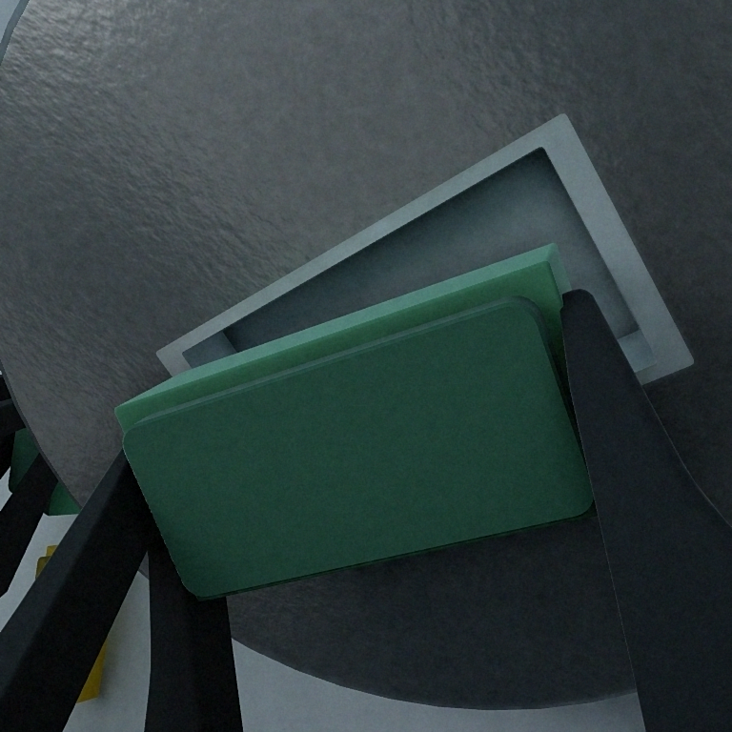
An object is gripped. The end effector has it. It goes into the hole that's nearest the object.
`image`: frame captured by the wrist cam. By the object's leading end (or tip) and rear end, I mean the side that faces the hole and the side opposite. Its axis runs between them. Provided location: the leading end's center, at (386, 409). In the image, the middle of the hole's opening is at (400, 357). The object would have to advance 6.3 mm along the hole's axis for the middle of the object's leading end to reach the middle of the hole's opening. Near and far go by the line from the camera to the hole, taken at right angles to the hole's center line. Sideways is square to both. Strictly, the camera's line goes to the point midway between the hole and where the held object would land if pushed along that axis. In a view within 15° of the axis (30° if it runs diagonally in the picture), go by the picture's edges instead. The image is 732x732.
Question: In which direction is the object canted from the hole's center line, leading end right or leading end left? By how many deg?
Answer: right, 6 deg
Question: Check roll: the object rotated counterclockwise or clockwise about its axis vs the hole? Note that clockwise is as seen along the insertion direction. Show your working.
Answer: Across its leading end, its midline runs from (349, 313) to (421, 501)
Matched to the hole, that would run from (336, 319) to (435, 496)
So it's rolled about 9° clockwise
Answer: clockwise
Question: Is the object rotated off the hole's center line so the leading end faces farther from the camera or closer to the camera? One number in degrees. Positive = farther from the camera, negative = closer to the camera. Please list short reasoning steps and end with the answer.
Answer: Leading end at (386, 409)
20 mm back along its center line: (347, 457)
If it were straight, that would be at (353, 481)
The difference has a component of 17.7 px closer to the camera
At about 6.2 px/mm, that's 17.7 / 6.2 = 2.9 mm
Its rear end leans asin(2.9 / 20) = 8° that way, so its leading end points farther from the camera
Answer: +8
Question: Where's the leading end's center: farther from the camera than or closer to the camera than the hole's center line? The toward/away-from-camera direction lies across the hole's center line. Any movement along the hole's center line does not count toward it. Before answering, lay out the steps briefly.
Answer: Leading end at (386, 409), hole at (400, 357)
Gap along the axis ≈ 6.3 mm
Pushed straight in, it lands at (394, 390)
Its miss has a component of 32.5 px farther from the camera
Scale that way ≈ 5.5 px/mm
Offset = 32.5 / 5.5 = 5.9 mm
Answer: farther
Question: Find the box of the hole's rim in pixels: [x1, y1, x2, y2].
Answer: [180, 145, 658, 512]
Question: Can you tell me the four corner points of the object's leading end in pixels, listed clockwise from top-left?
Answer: (179, 372), (556, 241), (626, 451), (251, 542)
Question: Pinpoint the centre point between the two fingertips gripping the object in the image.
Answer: (352, 387)
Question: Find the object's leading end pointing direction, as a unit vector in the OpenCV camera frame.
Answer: [0.28, -0.26, 0.92]
